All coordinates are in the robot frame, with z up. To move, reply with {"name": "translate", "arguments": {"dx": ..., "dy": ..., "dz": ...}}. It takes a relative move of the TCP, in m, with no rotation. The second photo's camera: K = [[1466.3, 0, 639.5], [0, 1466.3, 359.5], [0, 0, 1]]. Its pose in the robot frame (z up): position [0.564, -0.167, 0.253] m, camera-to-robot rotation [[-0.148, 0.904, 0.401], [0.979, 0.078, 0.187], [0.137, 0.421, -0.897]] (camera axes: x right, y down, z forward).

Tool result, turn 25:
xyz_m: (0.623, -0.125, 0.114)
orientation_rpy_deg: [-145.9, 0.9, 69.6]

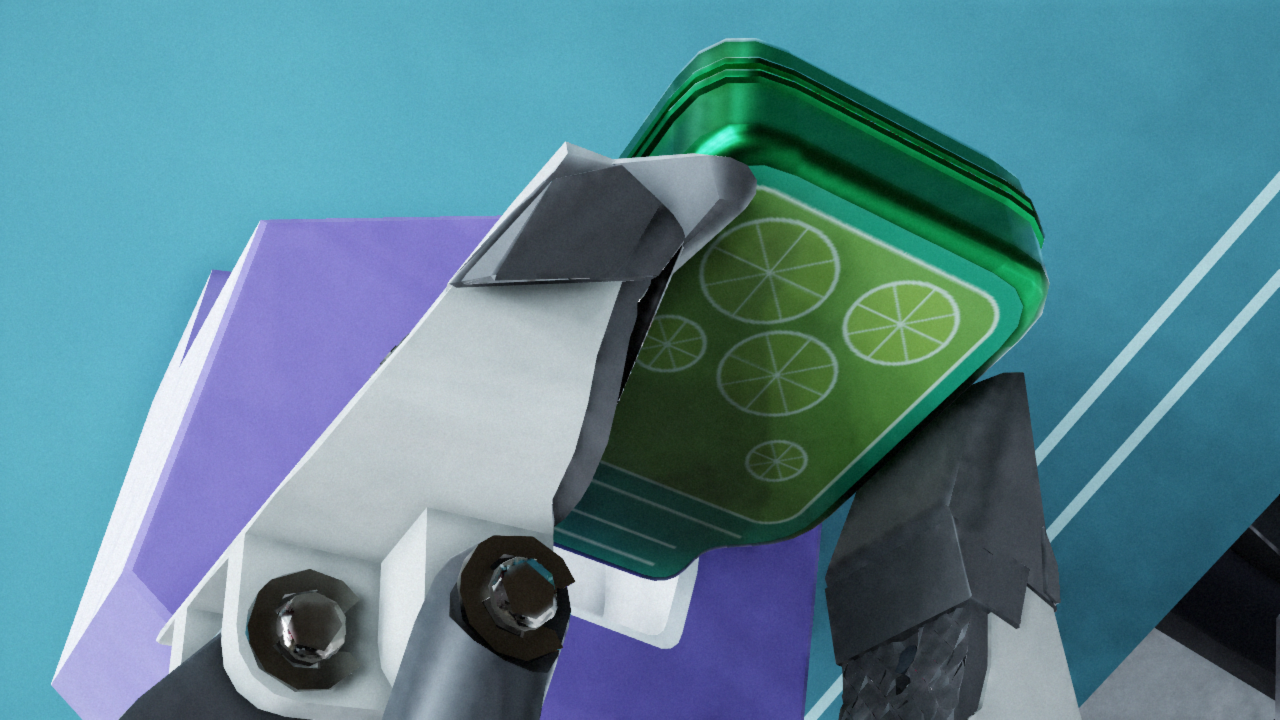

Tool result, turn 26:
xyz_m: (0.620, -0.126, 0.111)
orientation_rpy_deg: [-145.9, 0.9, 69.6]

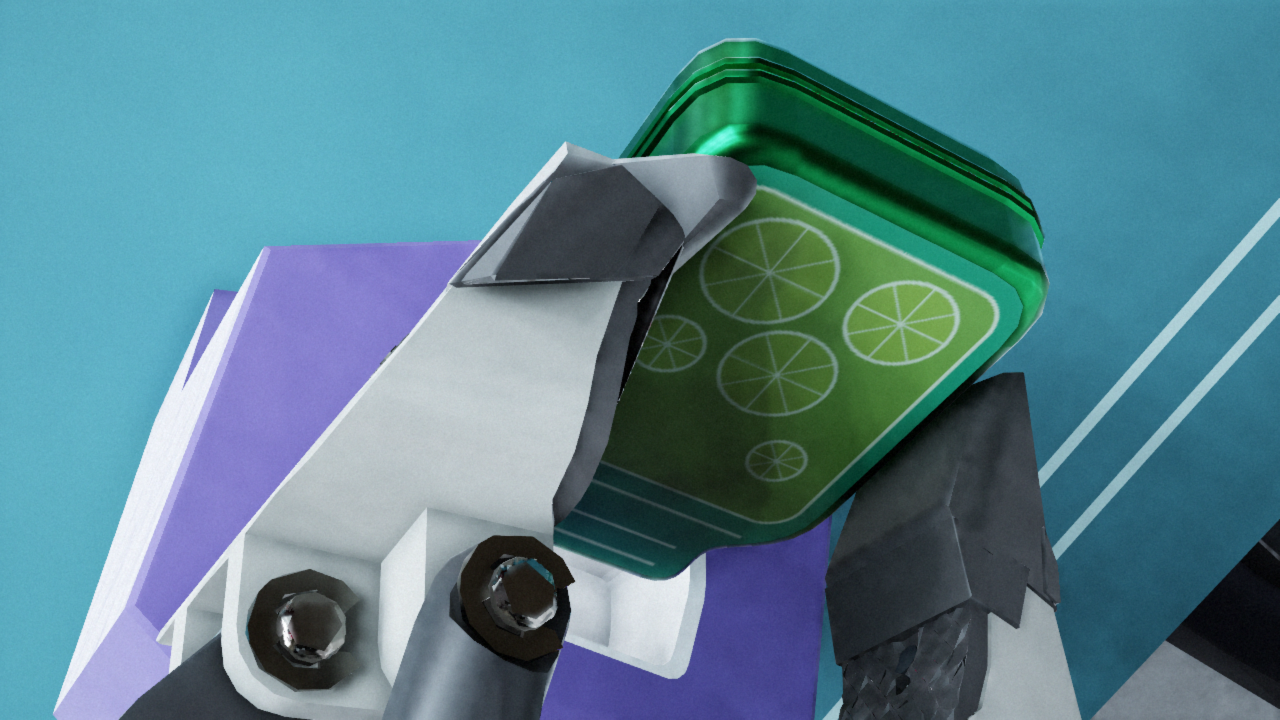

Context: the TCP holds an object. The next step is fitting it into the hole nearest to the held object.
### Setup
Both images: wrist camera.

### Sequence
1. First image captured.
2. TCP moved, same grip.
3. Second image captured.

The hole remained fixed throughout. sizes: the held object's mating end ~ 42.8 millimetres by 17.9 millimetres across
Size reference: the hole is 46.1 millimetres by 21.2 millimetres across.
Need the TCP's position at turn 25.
(0.623, -0.125, 0.114)
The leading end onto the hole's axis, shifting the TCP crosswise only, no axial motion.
{"name": "translate", "arguments": {"dx": -0.001, "dy": -0.001, "dz": 0.000}}
